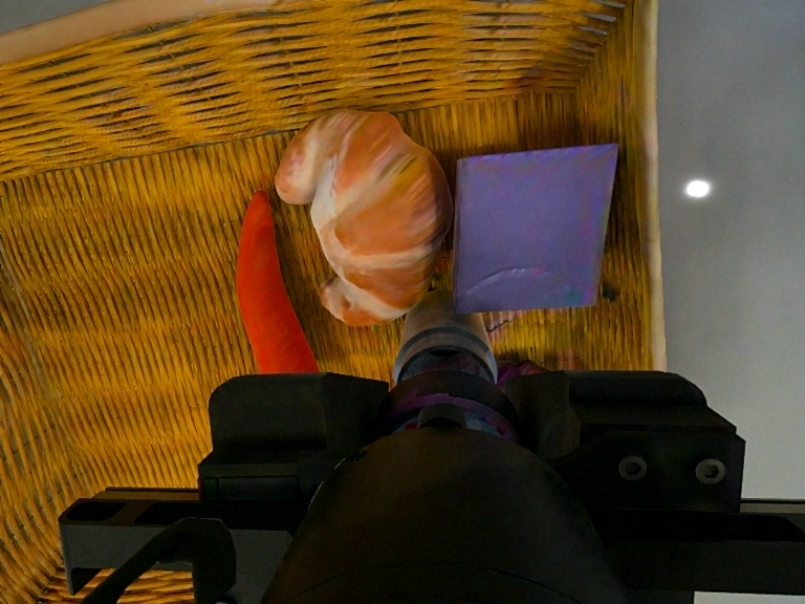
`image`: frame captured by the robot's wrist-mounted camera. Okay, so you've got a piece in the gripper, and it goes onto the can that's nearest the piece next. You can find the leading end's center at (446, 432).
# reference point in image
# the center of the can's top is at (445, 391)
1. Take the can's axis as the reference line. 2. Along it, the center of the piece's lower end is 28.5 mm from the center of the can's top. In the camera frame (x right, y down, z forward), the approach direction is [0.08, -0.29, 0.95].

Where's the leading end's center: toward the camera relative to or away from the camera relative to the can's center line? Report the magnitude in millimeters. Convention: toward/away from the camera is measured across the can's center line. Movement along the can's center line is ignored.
away, 0.5 mm
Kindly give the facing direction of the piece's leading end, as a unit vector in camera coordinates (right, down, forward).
[0.09, -0.34, 0.94]
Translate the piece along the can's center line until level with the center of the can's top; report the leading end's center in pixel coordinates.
(444, 392)
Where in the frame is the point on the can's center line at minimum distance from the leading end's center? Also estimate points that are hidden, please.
(446, 431)
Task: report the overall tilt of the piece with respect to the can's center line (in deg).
3°
